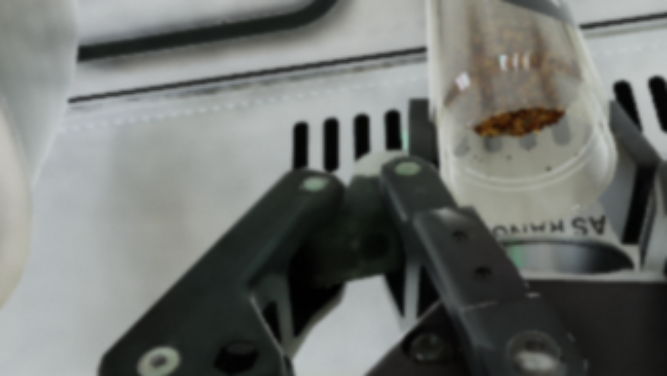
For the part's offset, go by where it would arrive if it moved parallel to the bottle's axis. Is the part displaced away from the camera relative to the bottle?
Yes
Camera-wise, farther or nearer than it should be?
Farther
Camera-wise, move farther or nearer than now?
Nearer
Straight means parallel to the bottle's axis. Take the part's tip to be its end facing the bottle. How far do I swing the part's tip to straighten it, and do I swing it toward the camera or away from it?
13.3°, away from the camera
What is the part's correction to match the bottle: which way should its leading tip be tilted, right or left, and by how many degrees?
Left, 3.1 degrees
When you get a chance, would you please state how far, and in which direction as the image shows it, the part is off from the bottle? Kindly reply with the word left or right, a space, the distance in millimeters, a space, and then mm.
left 4.4 mm
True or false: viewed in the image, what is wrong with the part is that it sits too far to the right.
False
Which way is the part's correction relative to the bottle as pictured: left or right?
Right
